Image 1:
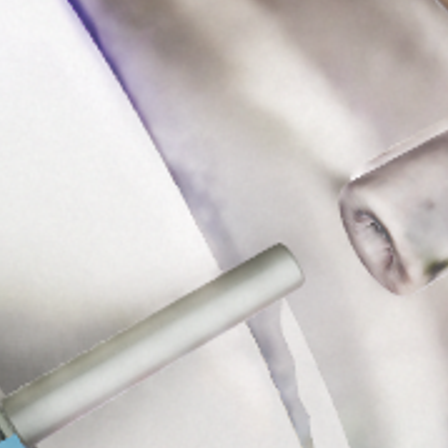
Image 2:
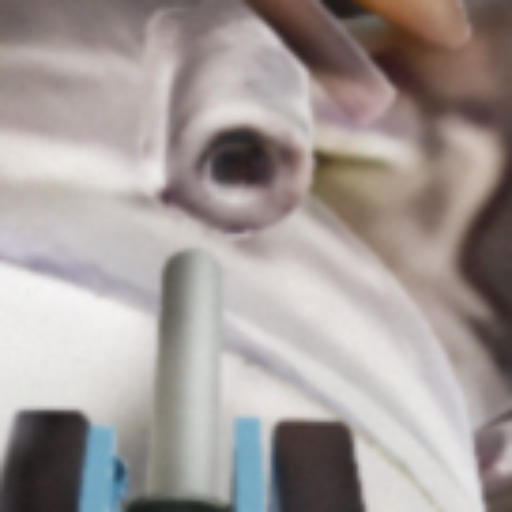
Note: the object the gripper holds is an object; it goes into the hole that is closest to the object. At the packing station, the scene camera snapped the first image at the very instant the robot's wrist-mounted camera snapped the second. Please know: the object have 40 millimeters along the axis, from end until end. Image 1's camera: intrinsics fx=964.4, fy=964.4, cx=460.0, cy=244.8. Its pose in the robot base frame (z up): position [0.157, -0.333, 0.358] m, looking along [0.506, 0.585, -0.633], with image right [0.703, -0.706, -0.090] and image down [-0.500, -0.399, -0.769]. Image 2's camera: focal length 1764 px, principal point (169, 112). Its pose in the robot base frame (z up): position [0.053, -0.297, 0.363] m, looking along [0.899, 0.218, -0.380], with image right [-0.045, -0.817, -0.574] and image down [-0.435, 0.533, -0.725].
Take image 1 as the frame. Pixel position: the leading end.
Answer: (294, 262)
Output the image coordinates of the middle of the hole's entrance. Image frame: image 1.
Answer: (374, 242)
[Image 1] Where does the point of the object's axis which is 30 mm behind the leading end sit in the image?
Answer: (52, 402)
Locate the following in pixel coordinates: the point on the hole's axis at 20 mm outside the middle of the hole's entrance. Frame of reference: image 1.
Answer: (217, 328)
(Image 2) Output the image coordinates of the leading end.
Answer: (193, 269)
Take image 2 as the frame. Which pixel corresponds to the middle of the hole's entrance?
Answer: (237, 172)
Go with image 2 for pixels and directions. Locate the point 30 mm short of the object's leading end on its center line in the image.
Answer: (181, 504)
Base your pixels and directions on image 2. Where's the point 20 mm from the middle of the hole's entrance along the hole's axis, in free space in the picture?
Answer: (234, 290)
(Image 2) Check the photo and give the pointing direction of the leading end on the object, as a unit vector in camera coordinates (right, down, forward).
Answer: [0.04, -0.58, 0.81]
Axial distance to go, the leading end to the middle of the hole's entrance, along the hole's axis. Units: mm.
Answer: 7.1 mm
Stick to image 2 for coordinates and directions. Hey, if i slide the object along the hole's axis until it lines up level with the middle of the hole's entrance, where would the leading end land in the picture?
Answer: (195, 228)
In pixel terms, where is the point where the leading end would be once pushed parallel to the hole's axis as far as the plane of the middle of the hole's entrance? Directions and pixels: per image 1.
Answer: (344, 235)
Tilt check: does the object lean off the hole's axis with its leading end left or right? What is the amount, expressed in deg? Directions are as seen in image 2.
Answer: Left, 1°
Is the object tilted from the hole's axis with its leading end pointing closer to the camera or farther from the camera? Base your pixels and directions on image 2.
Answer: Closer
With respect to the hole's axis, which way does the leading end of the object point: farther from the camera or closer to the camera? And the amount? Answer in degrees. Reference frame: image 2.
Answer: Closer, 6°
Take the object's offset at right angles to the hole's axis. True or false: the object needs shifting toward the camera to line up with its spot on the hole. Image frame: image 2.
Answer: True
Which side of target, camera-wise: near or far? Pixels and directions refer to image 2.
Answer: Far.
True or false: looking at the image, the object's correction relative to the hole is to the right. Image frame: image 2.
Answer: True
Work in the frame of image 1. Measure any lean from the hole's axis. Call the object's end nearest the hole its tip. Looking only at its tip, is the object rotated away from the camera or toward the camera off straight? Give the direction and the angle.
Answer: Toward the camera, 6°
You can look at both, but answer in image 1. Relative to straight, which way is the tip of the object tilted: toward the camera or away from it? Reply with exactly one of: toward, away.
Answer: toward
